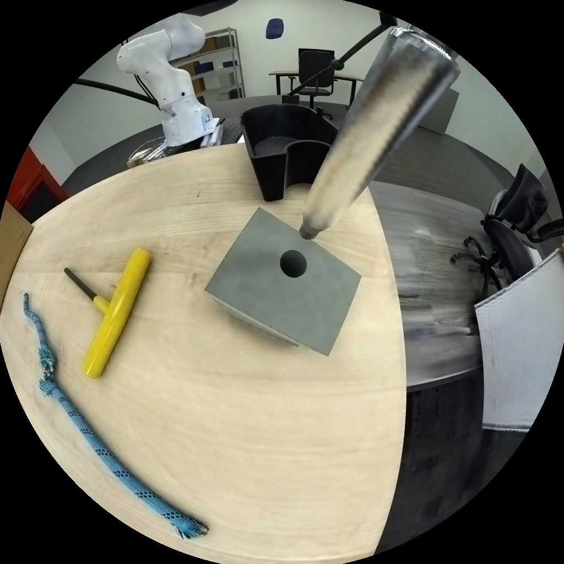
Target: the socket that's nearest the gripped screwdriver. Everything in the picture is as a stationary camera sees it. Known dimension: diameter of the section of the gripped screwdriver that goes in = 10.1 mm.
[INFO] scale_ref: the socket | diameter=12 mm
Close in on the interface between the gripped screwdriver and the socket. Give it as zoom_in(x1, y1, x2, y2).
zoom_in(220, 140, 380, 300)
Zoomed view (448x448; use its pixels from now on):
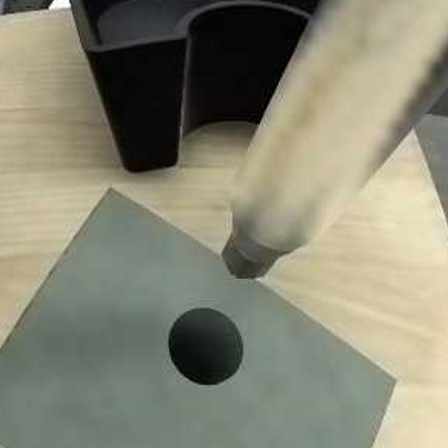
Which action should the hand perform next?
Swing the gripped screwdriver's rear end 8° to the right and 4° toward the bottom of the picture, pivoting on its leading end. Move the gripped screwdriver 3 mm to the right and 5 mm toward the bottom of the picture. Then guide it straight in.
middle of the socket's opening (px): (206, 346)
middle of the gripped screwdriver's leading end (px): (238, 269)
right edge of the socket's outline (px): (243, 348)
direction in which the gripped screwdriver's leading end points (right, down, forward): [-0.17, 0.21, 0.96]
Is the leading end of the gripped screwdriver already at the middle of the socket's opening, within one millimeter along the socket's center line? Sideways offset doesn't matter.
no
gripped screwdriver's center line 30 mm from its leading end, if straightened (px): (393, 137)
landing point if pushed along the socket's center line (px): (187, 313)
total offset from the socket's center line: 6 mm
